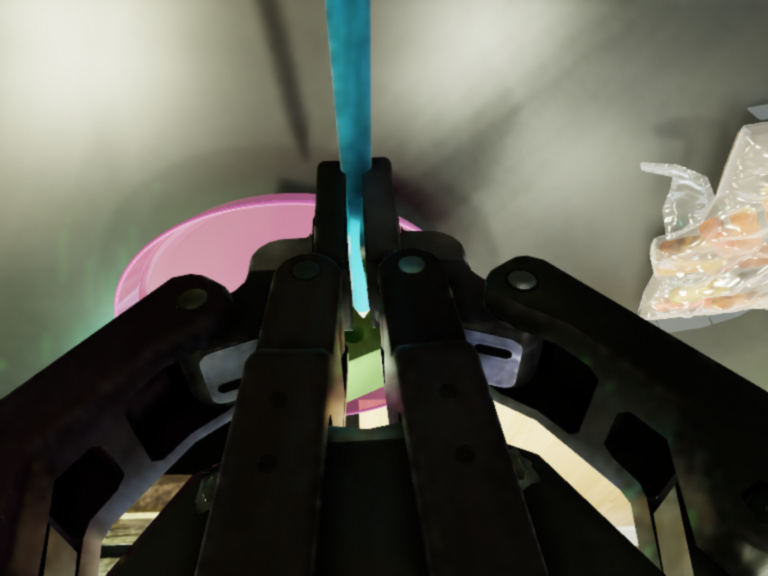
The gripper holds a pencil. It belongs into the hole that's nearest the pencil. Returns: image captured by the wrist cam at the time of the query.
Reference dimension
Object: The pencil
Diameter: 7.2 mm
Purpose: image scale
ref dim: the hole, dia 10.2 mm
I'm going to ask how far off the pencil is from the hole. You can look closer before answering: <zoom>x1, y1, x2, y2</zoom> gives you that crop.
<zoom>290, 240, 410, 360</zoom>
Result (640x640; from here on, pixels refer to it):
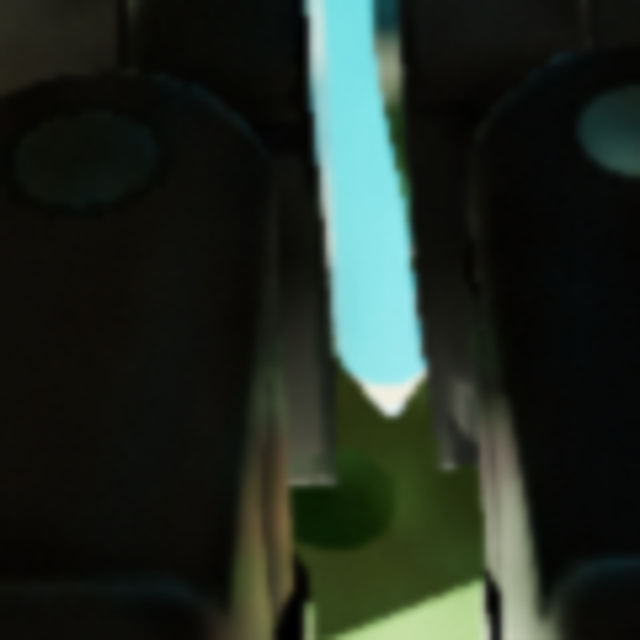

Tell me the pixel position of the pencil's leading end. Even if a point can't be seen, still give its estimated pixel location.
[390, 409]

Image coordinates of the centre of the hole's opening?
[332, 497]

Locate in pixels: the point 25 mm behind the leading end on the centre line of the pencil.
[384, 280]

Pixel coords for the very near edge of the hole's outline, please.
[321, 549]

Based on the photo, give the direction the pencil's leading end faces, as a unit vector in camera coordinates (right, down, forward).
[-0.02, 0.39, 0.92]

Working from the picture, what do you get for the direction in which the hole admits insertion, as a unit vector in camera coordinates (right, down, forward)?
[-0.16, 0.64, 0.75]

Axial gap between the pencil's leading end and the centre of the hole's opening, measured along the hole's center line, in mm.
15.2 mm

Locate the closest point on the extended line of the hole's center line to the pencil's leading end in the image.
[355, 379]

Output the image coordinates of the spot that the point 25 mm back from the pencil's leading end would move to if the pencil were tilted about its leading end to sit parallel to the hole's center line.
[438, 188]

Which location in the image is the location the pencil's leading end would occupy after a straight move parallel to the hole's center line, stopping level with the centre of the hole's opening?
[365, 526]

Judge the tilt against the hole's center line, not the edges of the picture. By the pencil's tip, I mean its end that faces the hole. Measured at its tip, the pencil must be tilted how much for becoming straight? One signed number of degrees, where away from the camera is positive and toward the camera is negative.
-18.4°

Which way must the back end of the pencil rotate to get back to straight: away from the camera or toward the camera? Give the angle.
Away from the camera, 18.4°

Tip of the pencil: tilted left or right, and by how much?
Right by 5.3°

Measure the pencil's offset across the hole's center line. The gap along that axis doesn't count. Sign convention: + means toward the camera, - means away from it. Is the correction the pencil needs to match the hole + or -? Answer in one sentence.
The correction is -.
